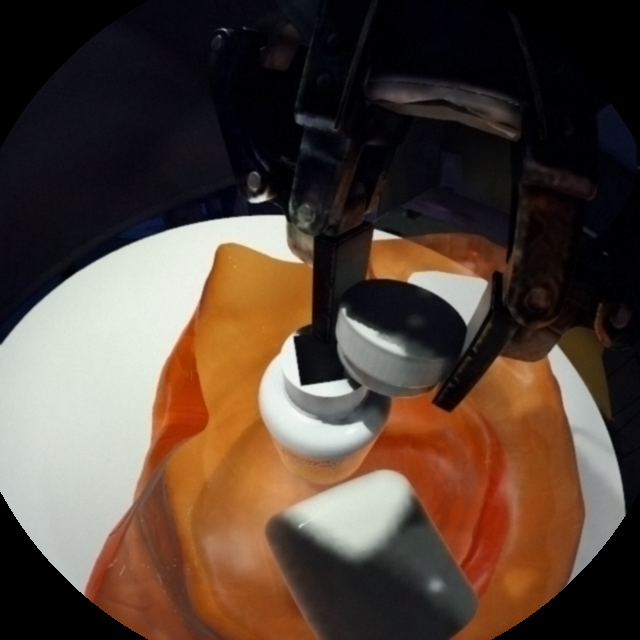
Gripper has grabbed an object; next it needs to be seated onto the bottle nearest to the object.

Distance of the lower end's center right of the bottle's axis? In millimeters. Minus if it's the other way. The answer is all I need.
20.7

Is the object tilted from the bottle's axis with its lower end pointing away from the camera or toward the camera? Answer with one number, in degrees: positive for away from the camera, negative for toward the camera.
-8

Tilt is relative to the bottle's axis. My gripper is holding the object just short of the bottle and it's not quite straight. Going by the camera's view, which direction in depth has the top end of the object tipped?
Away from the camera

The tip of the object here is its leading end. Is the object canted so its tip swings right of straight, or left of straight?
Left

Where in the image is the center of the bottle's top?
(327, 355)

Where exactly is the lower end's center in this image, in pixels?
(392, 353)

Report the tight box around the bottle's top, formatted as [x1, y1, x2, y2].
[280, 322, 374, 396]

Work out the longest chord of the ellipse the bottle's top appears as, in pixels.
94 px

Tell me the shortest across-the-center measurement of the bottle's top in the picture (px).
74 px

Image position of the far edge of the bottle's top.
(338, 322)

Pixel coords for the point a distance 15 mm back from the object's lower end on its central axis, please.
(406, 315)

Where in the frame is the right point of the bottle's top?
(375, 364)

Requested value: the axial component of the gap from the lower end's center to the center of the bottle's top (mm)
4.0 mm

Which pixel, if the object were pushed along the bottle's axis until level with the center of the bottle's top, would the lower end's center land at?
(389, 360)

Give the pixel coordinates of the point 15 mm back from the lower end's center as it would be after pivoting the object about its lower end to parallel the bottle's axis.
(403, 319)
